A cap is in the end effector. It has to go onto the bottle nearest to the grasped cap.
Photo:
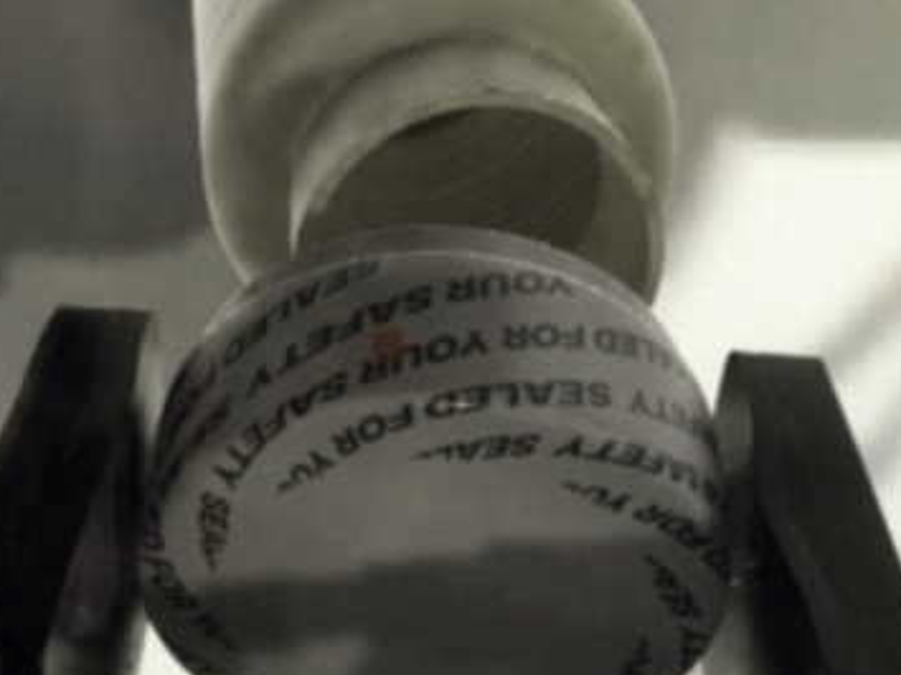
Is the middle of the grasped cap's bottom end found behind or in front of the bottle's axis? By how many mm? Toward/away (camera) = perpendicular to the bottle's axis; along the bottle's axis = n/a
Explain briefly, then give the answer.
Leading end at [440, 416], bottle at [482, 271]
Gap along the axis ≈ 23.7 mm
Pushed straight on, it lands at [400, 266]
Its miss has a component of 29.1 px toward the viewer
Scale that way ≈ 10.22 px/mm
Offset = 29.1 / 10.22 = 2.8 mm
So: In front, 2.8 mm
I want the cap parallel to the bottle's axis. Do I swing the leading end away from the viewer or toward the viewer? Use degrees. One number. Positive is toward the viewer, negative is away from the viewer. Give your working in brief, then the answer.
Leading end at [440, 416]
10 mm back along its center line: [437, 521]
If it were straight, that would be at [461, 495]
The difference has a component of 20.9 px away from the viewer
At about 11.47 px/mm, that's 20.9 / 11.47 = 1.8 mm
Its tail end leans asin(1.8 / 10) = 10° that way, so its leading end points toward the viewer
So: -10
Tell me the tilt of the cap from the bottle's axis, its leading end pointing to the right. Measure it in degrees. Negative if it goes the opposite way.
13
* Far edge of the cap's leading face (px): [501, 567]
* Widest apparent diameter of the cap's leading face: 505 px
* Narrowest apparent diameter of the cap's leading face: 347 px
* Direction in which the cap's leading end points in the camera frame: [0.00, -0.75, 0.66]
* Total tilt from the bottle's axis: 17°
